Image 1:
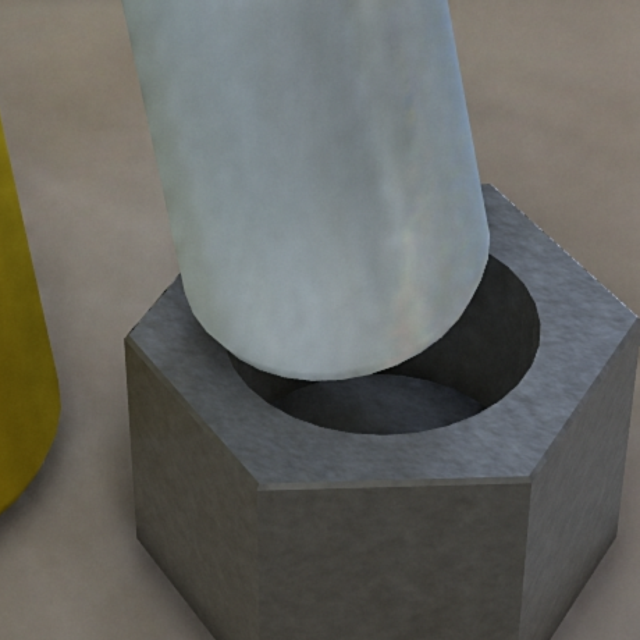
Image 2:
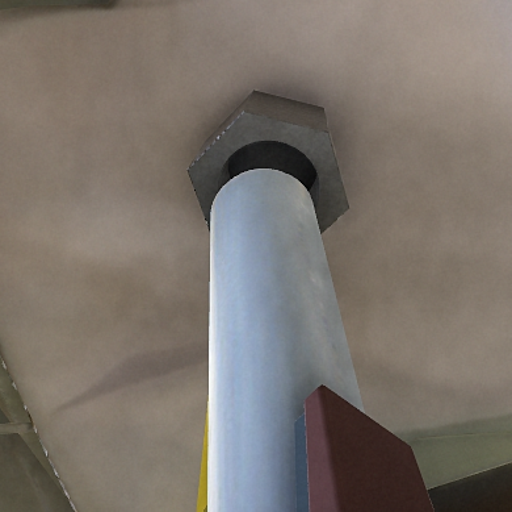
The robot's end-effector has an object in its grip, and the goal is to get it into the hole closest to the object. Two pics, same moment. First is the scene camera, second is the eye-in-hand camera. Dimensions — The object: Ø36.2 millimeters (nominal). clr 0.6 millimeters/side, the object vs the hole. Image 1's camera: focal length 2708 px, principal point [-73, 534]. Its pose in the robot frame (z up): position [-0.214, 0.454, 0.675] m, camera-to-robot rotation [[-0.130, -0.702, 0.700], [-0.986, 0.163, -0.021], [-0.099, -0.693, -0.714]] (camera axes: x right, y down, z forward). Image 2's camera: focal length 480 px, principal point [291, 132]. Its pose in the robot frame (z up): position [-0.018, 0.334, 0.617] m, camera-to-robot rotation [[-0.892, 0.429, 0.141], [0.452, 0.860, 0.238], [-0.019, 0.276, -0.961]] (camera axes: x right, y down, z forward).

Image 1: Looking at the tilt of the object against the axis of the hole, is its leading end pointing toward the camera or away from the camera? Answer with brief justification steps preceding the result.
Leading end at [338, 274]
30 mm back along its center line: [301, 91]
If it were straight, that would be at [340, 70]
The difference has a component of 17.8 px toward the camera
At about 5.44 px/mm, that's 17.8 / 5.44 = 3.3 mm
Its back end leans asin(3.3 / 30) = 6° that way, so its leading end points away from the camera
So: Away
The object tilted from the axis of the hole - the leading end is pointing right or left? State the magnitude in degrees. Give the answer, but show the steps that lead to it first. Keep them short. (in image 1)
Leading end at [338, 274]
30 mm back along its center line: [301, 91]
If it were straight, that would be at [340, 70]
The difference has a component of 38.4 px left
At about 9.06 px/mm, that's 38.4 / 9.06 = 4.2 mm
Its back end leans asin(4.2 / 30) = 8° that way, so its leading end points right
So: Right, 8°
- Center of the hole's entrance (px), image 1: [380, 326]
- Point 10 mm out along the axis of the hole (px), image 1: [382, 262]
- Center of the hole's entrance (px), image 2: [268, 189]
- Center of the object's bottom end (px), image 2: [262, 210]
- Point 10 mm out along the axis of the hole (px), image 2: [267, 200]
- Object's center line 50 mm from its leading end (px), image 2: [273, 310]
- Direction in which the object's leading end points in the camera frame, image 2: [-0.12, -0.38, 0.92]
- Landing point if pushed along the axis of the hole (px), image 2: [263, 203]
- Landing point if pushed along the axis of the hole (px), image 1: [337, 307]
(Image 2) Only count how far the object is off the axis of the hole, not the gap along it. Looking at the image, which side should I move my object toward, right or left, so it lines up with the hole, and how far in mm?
Right, 1.1 mm
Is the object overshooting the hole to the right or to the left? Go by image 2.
left
